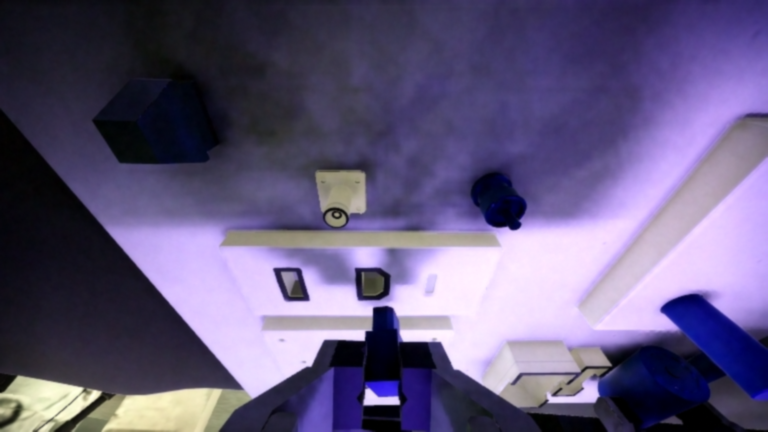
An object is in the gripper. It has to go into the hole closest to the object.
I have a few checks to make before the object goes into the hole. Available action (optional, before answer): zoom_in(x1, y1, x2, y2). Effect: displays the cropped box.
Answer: zoom_in(290, 230, 480, 420)
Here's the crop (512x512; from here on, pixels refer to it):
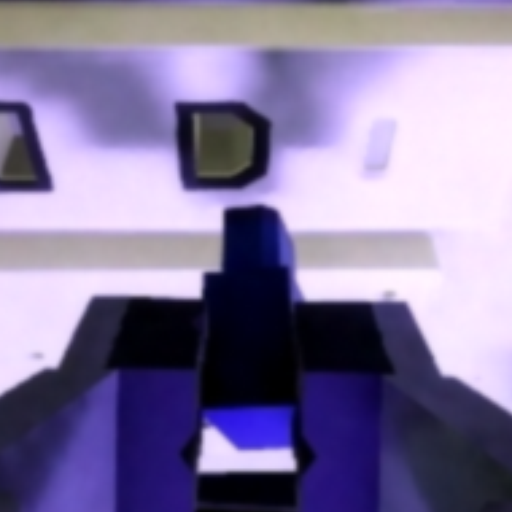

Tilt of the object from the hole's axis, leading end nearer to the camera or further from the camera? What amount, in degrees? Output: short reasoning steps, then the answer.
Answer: If it were straight, the object would be seen about 59° from end-on
It's seen about 65° from end-on
Its rear end leans 65 - 59 = 6° further from the camera, so its leading end points nearer to the camera
Answer: 6 deg nearer

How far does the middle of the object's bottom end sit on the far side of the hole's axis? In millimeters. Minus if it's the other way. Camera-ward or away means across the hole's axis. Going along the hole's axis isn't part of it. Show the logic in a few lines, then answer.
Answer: Leading end at x=261, y=230, hole at x=223, y=148
Gap along the axis ≈ 12.4 mm
Pushed straight in, it lands at x=260, y=165
Its miss has a component of 16.6 px further from the camera
Scale that way ≈ 3.57 px/mm
Offset = 16.6 / 3.57 = 4.6 mm
Answer: +4.6

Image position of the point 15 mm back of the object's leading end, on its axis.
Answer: x=262, y=331

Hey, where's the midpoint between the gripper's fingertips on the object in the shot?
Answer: x=248, y=346

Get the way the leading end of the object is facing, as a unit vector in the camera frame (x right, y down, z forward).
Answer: [0.01, -0.67, 0.74]
